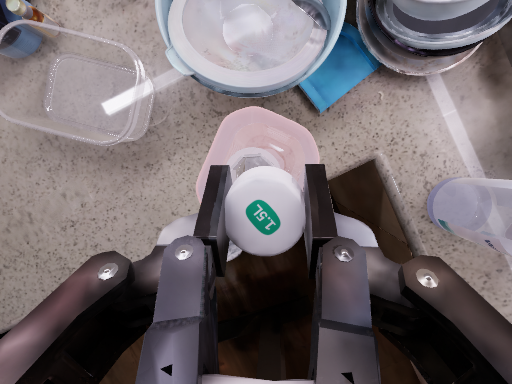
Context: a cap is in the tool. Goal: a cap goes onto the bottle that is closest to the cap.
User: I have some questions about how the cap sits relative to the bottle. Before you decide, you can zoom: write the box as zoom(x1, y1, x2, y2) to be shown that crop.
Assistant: zoom(190, 110, 350, 270)
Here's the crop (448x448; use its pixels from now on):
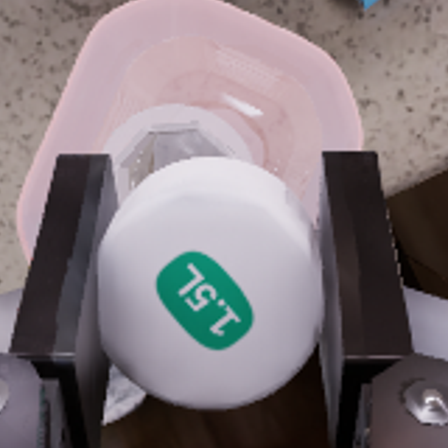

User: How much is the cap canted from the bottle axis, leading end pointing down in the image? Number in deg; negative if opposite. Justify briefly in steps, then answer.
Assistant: Leading end at [213, 260]
20 mm back along its center line: [206, 300]
If it were straight, that would be at [210, 282]
The difference has a component of 18.6 px down in the image
At about 7.92 px/mm, that's 18.6 / 7.92 = 2.3 mm
Its back end leans asin(2.3 / 20) = 7° that way, so its leading end points up in the image
Answer: -7

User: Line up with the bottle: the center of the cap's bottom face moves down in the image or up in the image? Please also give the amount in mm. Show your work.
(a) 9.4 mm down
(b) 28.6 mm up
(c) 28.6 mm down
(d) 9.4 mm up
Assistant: Leading end at [213, 260], bottle at [176, 188]
Gap along the axis ≈ 28.5 mm
Pushed straight on, it lands at [215, 240]
Its miss has a component of 51.5 px down in the image
Scale that way ≈ 5.49 px/mm
Offset = 51.5 / 5.49 = 9.4 mm
Answer: d
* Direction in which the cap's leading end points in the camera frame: [0.07, -0.21, 0.97]
